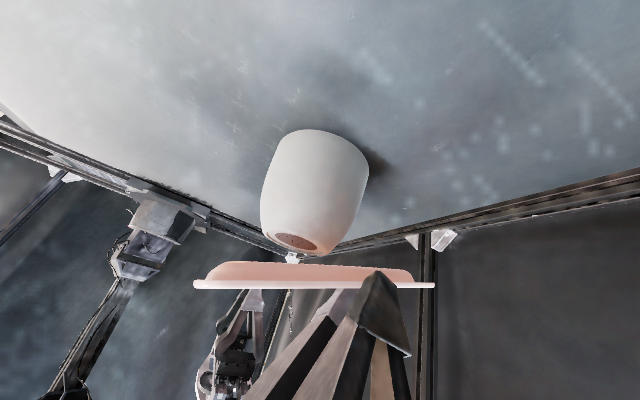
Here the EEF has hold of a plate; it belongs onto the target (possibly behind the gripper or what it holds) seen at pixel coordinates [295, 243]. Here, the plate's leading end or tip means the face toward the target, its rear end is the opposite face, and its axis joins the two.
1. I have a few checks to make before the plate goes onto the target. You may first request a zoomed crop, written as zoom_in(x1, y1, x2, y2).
zoom_in(160, 60, 500, 400)
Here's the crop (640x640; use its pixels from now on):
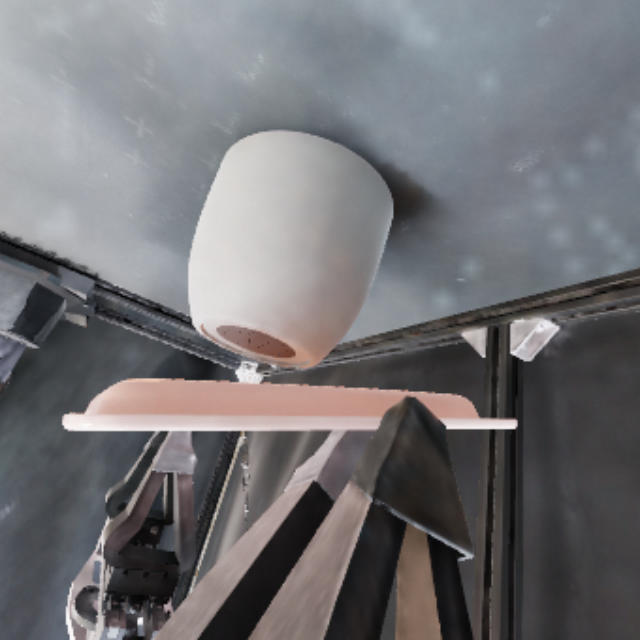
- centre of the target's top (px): (254, 345)
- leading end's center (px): (239, 397)
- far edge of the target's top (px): (250, 359)
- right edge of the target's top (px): (316, 366)
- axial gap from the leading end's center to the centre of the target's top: 30.8 mm
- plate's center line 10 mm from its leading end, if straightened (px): (232, 417)
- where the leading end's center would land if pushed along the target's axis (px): (258, 340)

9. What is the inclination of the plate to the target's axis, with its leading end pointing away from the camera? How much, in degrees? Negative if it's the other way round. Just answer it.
-4

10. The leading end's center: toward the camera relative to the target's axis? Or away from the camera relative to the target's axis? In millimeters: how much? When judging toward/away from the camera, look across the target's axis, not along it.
Can't tell exactly from this view: probably between 28.0 mm toward and 9.0 mm toward. A closer look or another angle would help.

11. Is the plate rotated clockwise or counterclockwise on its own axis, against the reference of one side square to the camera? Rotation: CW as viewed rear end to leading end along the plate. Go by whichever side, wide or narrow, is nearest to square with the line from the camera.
clockwise

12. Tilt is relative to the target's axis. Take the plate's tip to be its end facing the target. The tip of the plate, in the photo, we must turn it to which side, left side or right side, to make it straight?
right

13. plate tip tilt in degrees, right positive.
-16
